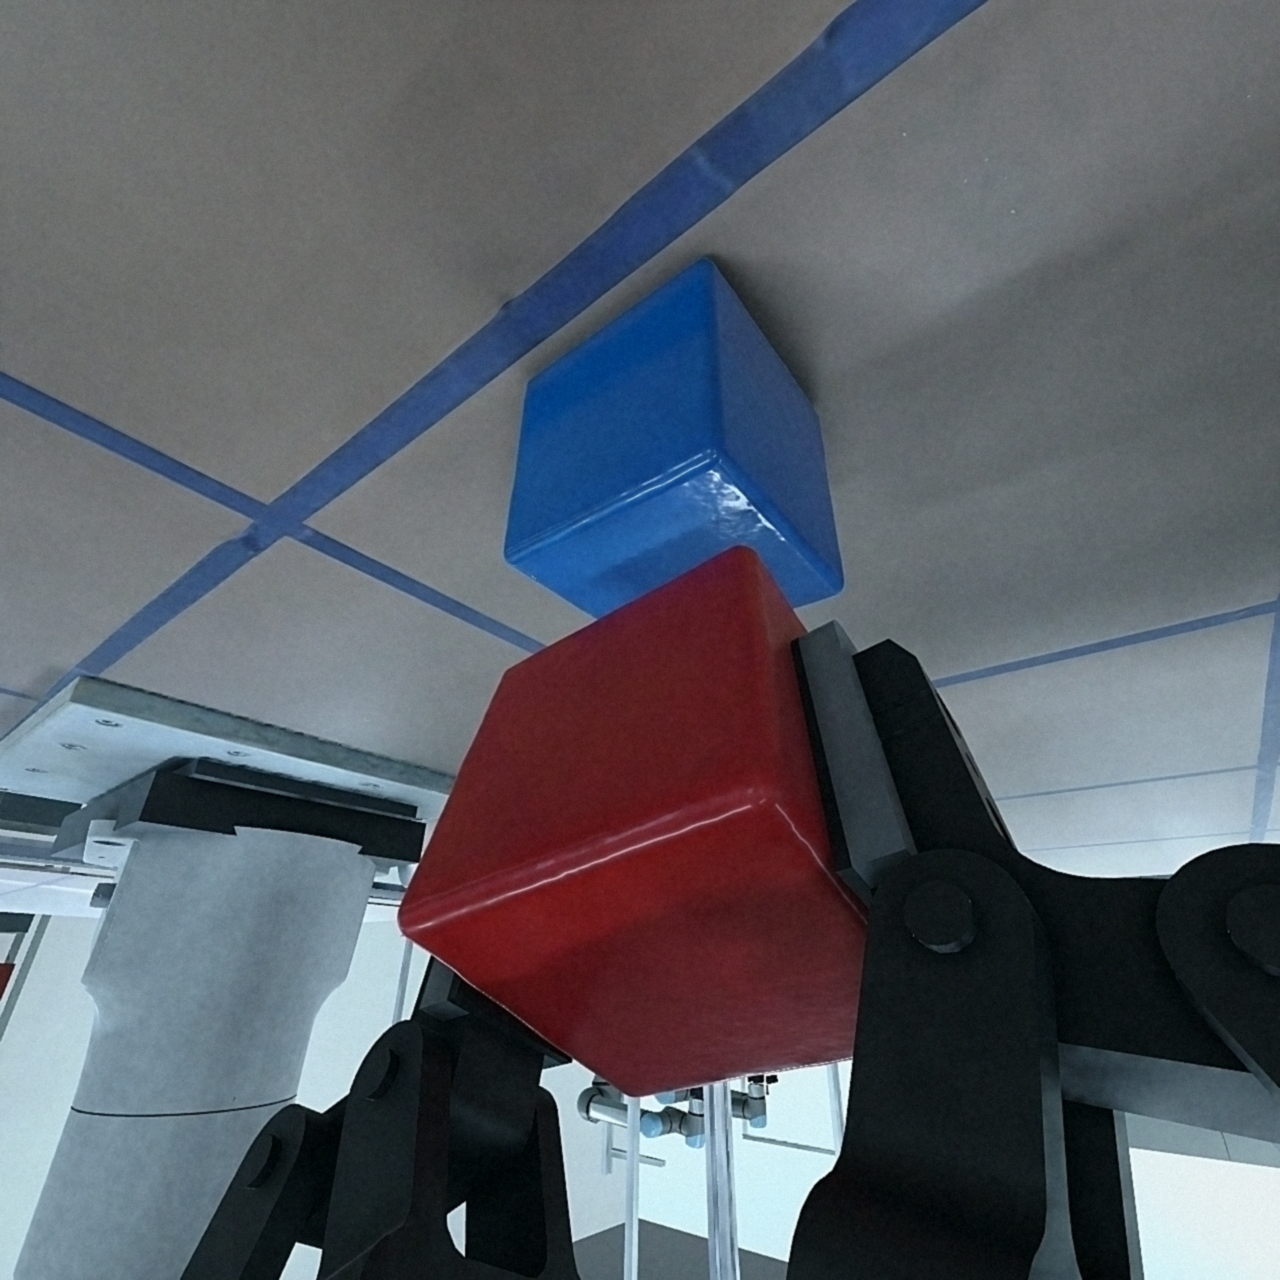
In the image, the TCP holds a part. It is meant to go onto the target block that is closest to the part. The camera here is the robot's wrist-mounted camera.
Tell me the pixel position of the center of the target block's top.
[677, 582]

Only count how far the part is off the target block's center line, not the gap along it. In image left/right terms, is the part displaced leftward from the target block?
No

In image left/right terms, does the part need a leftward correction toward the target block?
Yes

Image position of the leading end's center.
[692, 706]

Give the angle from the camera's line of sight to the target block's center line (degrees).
57 deg

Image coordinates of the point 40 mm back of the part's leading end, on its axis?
[683, 911]

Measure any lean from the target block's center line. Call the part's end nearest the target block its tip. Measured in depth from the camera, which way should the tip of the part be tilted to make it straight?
Toward the camera

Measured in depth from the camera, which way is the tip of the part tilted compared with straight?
Away from the camera

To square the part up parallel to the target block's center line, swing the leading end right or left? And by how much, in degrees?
Left, 3 deg

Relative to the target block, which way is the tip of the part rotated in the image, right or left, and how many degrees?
Right, 3 degrees

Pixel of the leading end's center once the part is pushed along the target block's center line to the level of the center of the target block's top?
[690, 582]

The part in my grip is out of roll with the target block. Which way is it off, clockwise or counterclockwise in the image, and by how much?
Clockwise, by 2°.

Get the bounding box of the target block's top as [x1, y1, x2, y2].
[498, 457, 847, 658]

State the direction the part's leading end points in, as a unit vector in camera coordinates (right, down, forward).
[0.10, -0.56, 0.82]

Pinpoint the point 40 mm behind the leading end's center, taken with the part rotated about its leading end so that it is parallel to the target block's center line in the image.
[697, 958]

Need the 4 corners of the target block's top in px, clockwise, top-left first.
[498, 567], [717, 457], [847, 596], [654, 658]

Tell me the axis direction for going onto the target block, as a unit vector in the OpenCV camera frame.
[0.02, -0.89, 0.46]

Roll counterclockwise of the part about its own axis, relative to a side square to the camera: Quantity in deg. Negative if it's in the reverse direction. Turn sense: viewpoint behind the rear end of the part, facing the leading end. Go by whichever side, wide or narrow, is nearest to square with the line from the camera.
+34

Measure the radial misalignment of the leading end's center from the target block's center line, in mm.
2.4 mm
